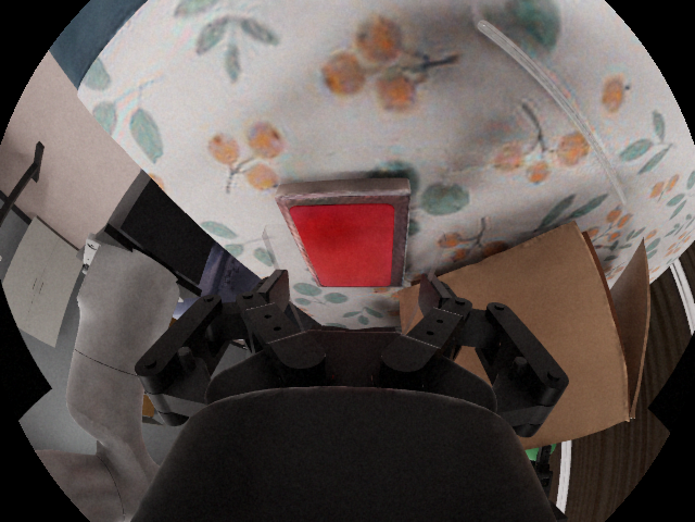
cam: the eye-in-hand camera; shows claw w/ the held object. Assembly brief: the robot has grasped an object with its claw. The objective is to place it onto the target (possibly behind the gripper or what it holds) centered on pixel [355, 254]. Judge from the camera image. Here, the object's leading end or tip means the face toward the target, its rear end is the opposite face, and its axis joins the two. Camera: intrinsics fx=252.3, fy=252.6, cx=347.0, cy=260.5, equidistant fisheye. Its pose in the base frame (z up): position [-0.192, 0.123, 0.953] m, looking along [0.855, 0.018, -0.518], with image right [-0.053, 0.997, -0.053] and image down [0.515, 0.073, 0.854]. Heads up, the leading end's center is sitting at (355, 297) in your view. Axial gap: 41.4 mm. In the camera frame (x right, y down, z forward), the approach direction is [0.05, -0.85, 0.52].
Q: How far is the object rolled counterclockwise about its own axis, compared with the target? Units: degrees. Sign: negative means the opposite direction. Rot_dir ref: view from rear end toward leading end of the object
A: -5.7

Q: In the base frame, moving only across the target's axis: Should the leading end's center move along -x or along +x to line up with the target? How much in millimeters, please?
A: 14.5 mm +x

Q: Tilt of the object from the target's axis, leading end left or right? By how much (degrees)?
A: 0.8° left

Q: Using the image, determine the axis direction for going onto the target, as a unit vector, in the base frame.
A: [0.00, 0.00, -1.00]

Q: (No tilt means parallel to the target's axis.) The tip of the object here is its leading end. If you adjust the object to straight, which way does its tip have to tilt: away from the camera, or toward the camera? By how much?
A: Toward the camera, 5.4 degrees

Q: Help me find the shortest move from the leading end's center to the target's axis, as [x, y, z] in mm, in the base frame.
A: [14.5, -0.8, 0.0]

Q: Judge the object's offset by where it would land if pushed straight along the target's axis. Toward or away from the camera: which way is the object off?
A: Toward the camera

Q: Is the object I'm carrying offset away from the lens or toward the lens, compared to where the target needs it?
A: It's offset toward the lens.

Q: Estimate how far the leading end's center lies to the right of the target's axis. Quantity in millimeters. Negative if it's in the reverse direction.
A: 1.6

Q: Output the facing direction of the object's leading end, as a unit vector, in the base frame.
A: [0.09, -0.01, -1.00]

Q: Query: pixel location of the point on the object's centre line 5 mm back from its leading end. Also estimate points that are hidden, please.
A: (355, 304)

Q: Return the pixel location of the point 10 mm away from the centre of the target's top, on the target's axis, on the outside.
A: (354, 265)

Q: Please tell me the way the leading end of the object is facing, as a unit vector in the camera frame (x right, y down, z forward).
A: [0.04, -0.80, 0.60]

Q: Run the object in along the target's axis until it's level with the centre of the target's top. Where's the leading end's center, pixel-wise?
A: (357, 243)

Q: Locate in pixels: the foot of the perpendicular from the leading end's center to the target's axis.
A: (352, 305)

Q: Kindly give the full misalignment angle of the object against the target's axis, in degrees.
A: 5.5

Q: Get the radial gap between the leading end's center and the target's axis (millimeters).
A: 14.6
